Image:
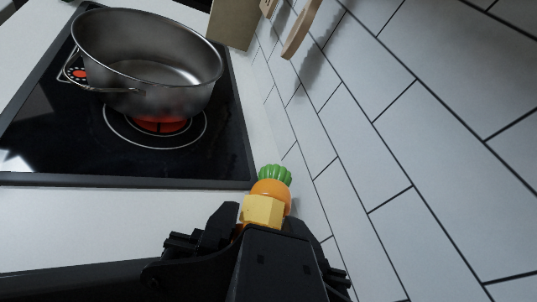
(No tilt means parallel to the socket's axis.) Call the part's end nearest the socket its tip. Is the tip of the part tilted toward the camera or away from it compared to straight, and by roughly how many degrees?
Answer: Toward the camera, 22°
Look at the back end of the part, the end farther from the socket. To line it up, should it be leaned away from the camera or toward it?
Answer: Toward it
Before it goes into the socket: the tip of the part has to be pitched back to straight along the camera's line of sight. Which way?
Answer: Away from the lens
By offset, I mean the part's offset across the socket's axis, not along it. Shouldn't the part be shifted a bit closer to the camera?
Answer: No
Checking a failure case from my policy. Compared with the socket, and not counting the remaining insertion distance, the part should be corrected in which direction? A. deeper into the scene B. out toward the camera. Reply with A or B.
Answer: A
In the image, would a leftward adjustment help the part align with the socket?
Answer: No
